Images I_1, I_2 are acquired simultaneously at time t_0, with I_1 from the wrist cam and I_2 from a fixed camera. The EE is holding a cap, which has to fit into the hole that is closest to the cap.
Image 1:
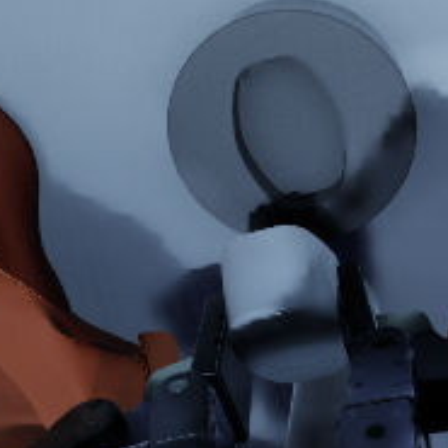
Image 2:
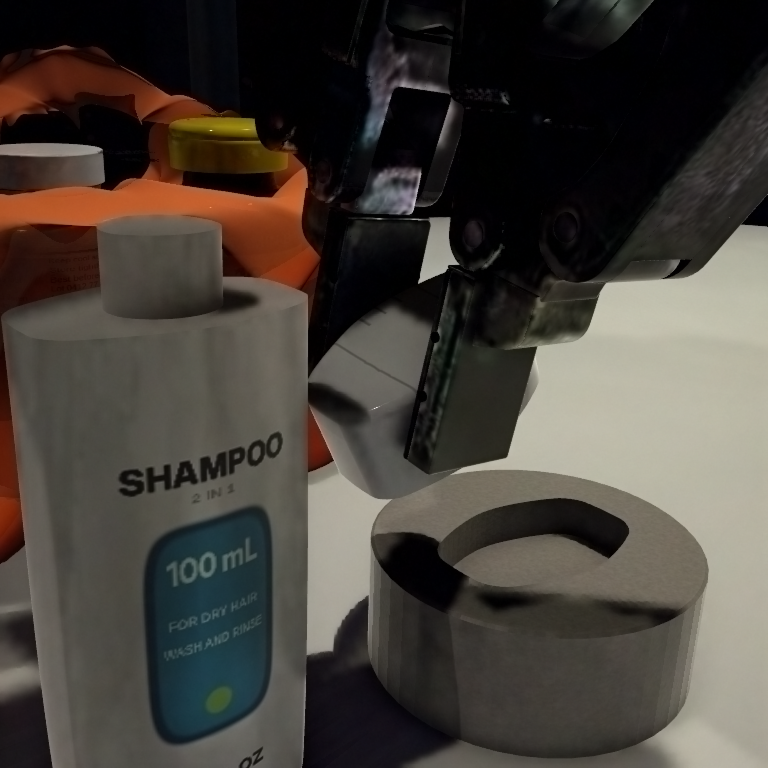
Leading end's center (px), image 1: x=282, y=276
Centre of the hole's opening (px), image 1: x=289, y=136
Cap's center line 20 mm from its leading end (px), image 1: x=293, y=343
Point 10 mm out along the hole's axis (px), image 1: x=286, y=148
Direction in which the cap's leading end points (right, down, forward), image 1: [-0.13, -0.67, 0.73]
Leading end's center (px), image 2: x=439, y=417
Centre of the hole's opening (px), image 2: x=535, y=538
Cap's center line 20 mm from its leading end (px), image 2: x=415, y=345
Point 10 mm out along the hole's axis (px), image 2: x=539, y=499
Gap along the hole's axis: 3.40 cm
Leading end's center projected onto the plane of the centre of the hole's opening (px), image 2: x=431, y=561
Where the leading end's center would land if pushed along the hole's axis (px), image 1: x=292, y=216
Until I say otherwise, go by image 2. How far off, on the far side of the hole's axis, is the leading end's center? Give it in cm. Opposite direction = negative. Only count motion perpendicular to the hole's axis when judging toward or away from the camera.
-1.48
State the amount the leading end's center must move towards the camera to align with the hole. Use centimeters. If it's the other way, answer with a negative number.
-1.48
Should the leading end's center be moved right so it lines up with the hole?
Yes
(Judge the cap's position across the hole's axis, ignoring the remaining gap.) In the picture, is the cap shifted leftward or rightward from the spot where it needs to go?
It's shifted leftward.
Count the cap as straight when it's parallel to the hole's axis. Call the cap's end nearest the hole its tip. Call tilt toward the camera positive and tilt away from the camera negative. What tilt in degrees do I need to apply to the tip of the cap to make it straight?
+24°
